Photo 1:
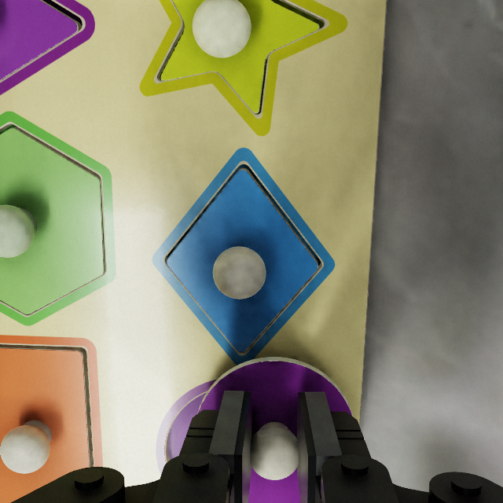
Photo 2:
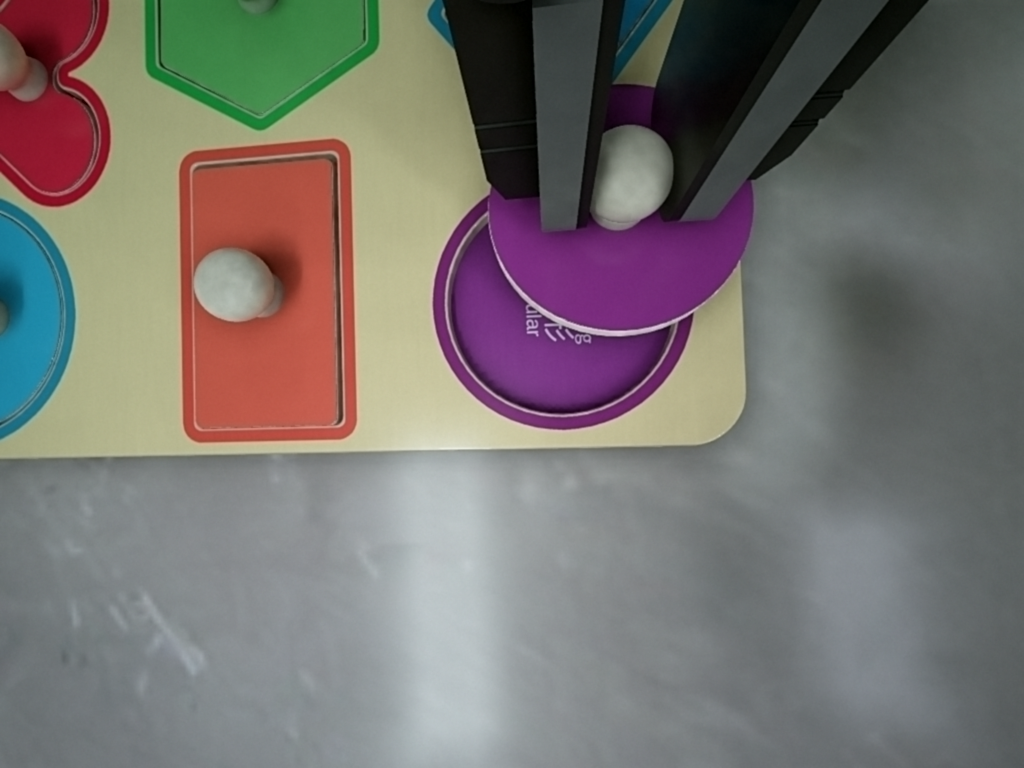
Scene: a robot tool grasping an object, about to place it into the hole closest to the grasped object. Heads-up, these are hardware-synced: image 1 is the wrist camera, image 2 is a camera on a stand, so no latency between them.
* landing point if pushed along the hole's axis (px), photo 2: (608, 230)
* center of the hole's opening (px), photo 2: (560, 299)
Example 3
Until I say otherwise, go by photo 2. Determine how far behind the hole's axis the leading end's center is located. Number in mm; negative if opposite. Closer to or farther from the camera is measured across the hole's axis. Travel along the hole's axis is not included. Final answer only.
15
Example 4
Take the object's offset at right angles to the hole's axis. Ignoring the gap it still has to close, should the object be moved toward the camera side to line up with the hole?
Yes
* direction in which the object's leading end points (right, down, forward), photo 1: [0.05, -0.16, 0.99]
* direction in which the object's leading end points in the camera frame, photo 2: [0.08, 0.11, 0.99]
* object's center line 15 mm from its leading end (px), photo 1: (274, 460)
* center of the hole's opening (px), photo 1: (241, 455)
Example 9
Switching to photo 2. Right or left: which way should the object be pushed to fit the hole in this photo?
It should be pushed to the left.
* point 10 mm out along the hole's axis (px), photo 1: (238, 477)
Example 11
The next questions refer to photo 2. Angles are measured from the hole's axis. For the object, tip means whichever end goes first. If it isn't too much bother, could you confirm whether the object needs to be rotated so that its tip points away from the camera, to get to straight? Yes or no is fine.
Yes
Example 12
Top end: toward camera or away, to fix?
toward
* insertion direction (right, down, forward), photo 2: [0.09, 0.02, 1.00]
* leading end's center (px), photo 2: (614, 213)
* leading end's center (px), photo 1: (274, 432)
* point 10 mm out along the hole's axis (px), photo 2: (561, 286)
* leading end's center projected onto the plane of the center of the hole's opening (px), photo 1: (275, 417)
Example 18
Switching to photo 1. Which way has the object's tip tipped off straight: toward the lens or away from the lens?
Away from the lens, by 6°.
